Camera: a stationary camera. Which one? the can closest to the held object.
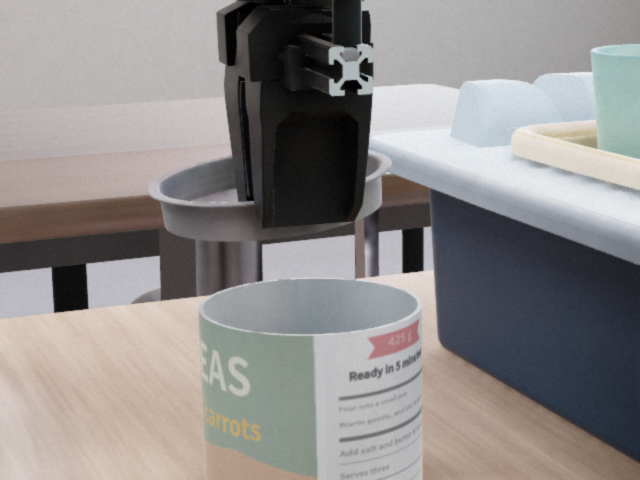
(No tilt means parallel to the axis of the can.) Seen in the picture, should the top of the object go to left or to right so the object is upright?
right
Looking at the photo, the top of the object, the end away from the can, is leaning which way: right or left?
left
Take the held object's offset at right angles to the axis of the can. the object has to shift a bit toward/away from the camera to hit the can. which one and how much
away, 9 mm
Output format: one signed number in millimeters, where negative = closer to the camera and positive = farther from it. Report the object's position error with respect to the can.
-9
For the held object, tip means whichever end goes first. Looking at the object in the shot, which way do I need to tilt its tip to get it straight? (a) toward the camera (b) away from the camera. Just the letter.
a
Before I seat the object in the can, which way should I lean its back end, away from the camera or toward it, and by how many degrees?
Away from the camera, by 2 degrees.
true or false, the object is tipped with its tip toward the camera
false
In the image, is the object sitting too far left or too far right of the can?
Left
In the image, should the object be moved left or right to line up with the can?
Right
